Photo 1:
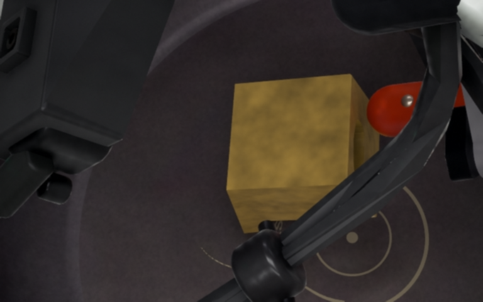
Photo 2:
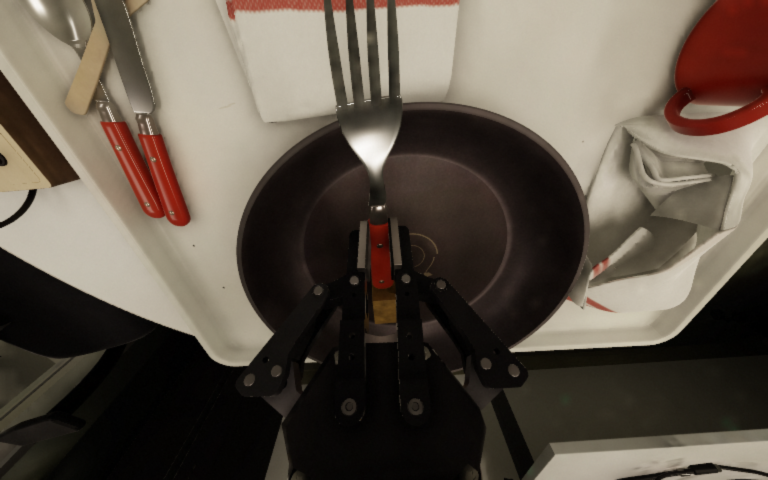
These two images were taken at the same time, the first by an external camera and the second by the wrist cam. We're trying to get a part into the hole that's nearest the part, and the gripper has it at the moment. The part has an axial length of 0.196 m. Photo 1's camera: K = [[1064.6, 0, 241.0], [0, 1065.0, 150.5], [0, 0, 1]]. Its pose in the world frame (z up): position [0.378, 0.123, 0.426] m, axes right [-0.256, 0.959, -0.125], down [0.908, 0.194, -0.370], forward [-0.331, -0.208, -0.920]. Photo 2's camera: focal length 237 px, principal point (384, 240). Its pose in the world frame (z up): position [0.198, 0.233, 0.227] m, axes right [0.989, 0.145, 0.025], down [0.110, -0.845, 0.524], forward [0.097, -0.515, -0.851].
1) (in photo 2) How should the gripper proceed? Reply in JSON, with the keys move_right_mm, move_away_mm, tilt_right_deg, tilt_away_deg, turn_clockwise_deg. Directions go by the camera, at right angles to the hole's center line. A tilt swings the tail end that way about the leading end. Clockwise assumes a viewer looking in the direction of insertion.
{"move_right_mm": 14.3, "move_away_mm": 0.8, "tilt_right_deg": 1, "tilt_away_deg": 5, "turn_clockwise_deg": 0}

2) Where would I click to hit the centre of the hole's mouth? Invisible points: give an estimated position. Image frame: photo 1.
(358, 150)

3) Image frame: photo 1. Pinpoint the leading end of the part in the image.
(367, 113)

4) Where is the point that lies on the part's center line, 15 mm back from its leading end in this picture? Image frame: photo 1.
(406, 109)

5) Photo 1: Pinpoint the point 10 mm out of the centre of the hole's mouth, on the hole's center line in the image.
(385, 148)

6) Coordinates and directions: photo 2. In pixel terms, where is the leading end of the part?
(383, 286)

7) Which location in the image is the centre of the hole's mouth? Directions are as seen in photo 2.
(398, 287)

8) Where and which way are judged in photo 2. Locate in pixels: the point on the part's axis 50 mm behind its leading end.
(380, 254)

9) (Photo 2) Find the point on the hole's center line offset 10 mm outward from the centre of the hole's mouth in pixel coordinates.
(398, 281)

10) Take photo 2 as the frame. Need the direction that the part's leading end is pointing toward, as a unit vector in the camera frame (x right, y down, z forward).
[0.03, 0.63, 0.77]

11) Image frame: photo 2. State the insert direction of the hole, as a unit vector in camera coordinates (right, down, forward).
[0.02, 0.70, 0.72]

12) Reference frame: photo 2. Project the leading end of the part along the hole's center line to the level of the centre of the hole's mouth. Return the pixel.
(383, 287)

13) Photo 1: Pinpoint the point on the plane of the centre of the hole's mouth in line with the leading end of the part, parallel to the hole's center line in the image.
(360, 114)
